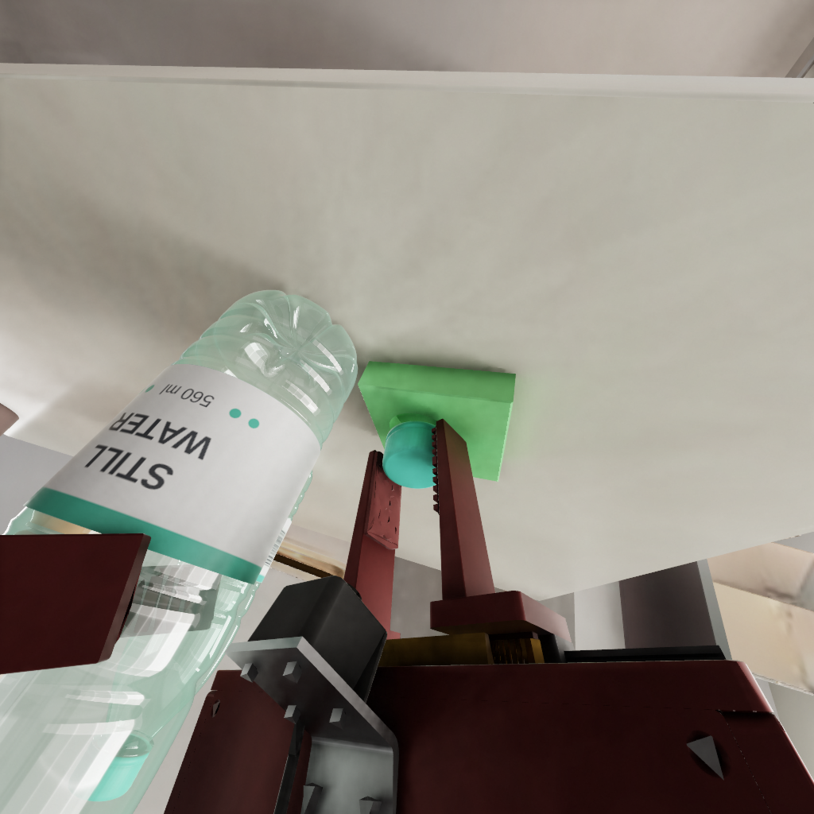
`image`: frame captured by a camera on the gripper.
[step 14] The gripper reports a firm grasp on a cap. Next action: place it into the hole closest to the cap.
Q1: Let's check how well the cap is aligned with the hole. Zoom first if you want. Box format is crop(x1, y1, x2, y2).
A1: crop(360, 400, 500, 540)
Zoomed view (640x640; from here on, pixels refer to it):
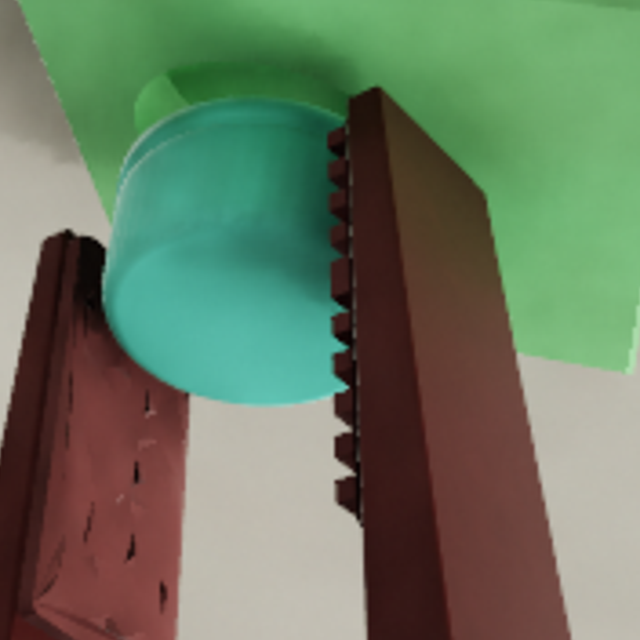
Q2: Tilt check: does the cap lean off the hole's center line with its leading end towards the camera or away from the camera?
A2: Away
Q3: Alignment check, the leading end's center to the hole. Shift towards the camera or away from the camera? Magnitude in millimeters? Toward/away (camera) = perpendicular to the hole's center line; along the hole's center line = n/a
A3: Towards, 0.3 mm
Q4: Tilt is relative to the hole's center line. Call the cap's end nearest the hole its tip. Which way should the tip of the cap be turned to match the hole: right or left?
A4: Right
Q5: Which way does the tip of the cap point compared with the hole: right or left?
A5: Left
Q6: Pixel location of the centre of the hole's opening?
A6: (274, 151)
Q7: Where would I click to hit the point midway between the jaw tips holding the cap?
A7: (257, 223)
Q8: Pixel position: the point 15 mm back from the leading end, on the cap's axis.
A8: (251, 306)
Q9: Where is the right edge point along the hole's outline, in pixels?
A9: (415, 194)
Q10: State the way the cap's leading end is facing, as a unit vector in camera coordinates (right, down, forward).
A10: [0.10, -0.64, 0.76]
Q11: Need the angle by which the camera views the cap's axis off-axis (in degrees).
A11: 47 degrees
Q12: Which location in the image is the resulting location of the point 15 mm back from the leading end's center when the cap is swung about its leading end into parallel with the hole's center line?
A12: (226, 319)
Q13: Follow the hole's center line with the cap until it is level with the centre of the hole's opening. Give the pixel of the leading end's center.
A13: (276, 153)
